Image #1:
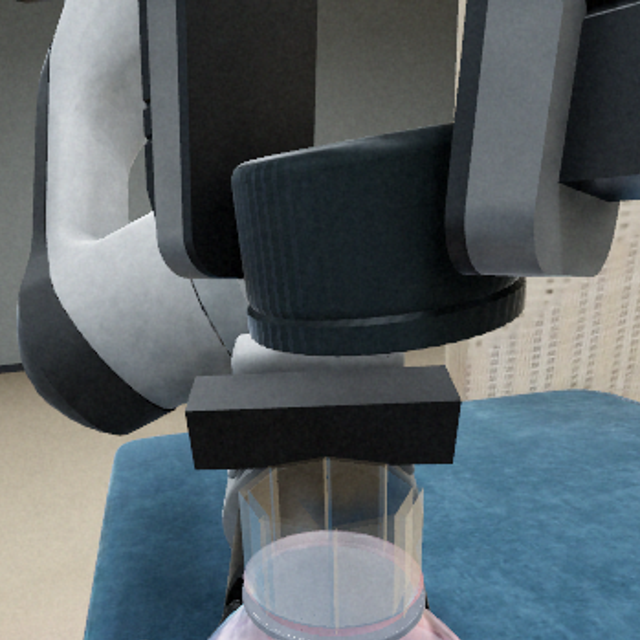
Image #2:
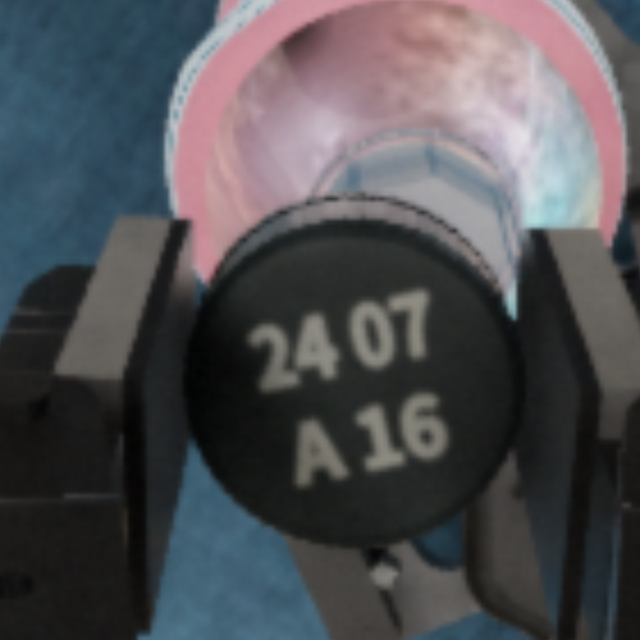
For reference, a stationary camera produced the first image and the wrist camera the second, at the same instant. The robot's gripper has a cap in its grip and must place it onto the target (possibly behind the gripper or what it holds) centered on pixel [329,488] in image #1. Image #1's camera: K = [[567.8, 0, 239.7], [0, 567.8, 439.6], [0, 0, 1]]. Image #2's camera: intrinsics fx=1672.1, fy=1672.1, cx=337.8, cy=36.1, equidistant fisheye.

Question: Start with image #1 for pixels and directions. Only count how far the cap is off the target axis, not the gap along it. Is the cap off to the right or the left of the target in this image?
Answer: The right
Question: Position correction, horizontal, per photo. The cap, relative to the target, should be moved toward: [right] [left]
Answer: Left
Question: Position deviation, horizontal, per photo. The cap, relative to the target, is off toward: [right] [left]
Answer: Right
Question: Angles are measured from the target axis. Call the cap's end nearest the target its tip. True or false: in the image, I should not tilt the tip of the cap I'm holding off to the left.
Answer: False
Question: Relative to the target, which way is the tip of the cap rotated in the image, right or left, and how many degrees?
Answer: Right, 3.5 degrees
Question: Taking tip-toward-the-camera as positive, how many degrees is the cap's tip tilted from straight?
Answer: -6.4 degrees
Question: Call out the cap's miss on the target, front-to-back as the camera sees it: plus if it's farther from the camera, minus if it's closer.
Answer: -4 mm
